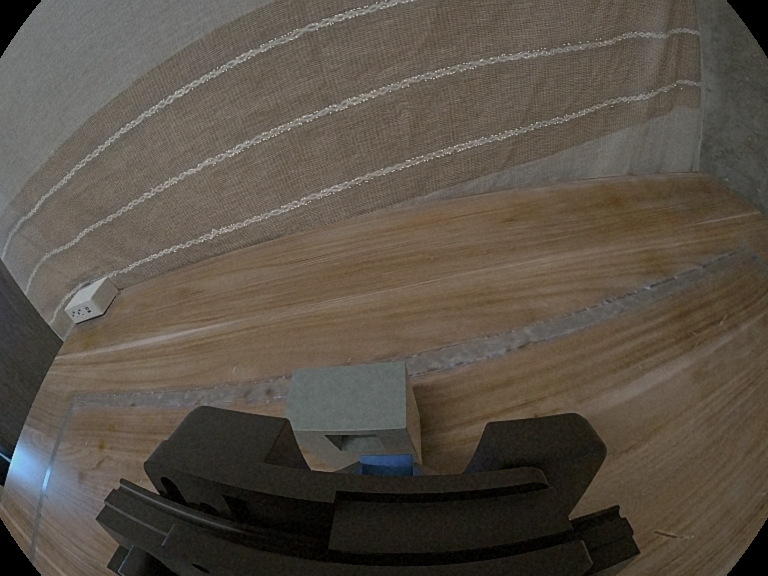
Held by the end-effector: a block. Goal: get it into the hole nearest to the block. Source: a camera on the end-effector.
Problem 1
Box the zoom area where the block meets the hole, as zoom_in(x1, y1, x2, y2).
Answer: zoom_in(260, 336, 500, 576)
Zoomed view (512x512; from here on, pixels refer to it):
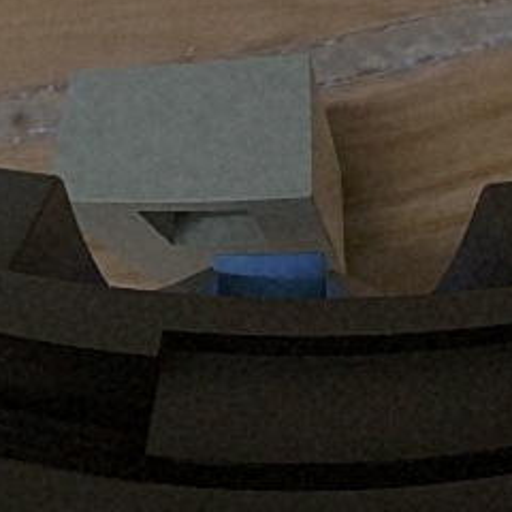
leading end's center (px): (277, 265)
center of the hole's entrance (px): (206, 229)
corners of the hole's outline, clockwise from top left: (136, 211), (246, 209), (269, 243), (172, 245)
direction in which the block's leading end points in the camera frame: [0.03, -0.70, 0.72]
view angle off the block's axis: 76°
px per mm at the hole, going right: 4.0
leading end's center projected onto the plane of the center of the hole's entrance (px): (277, 231)
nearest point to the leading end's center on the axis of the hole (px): (203, 263)
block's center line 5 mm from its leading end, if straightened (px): (277, 284)
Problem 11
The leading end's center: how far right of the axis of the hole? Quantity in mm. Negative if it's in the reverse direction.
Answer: 17.9
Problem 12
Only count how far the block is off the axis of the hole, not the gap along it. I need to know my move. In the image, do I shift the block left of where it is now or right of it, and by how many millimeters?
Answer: Left of it, 17.9 mm
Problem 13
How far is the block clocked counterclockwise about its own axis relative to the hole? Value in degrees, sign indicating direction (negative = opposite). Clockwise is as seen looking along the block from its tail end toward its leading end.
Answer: -1
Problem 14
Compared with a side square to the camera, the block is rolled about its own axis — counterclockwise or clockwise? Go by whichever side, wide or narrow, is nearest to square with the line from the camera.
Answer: counterclockwise
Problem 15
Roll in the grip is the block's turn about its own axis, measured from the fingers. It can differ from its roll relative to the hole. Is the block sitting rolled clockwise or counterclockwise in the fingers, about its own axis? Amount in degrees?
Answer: counterclockwise, 10°
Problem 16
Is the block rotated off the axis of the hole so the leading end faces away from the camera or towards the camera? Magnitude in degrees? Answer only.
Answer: towards, 2°
